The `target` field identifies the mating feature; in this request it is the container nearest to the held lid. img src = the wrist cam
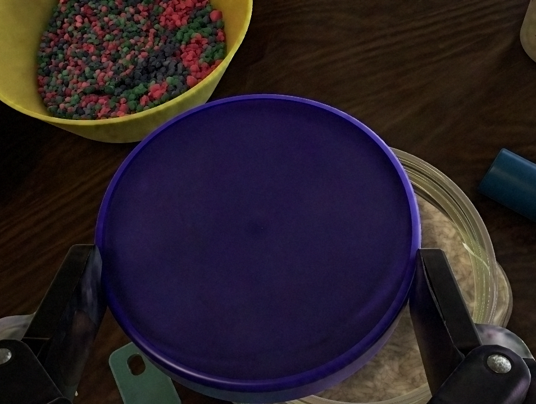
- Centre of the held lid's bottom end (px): (260, 243)
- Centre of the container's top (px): (353, 260)
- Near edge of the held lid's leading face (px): (240, 403)
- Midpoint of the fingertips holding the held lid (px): (256, 245)
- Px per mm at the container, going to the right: 3.3
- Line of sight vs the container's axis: 22°
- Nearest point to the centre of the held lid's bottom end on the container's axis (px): (354, 255)
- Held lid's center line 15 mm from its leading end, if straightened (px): (257, 223)
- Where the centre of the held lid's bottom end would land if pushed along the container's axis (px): (260, 249)

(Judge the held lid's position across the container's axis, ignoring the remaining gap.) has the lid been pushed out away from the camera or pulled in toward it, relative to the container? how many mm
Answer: pushed out away from the camera, 1.1 mm

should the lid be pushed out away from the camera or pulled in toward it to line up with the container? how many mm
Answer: pulled in toward the camera, 1.1 mm

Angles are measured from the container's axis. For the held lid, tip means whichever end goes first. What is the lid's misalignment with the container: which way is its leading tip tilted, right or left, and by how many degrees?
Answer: Right, 2 degrees

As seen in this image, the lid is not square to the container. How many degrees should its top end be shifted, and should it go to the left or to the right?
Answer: 2 degrees, to the right

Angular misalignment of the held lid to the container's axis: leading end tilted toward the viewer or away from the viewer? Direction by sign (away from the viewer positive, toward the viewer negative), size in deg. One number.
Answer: -1

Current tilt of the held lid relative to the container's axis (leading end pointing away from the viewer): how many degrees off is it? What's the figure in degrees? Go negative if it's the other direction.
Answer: -1
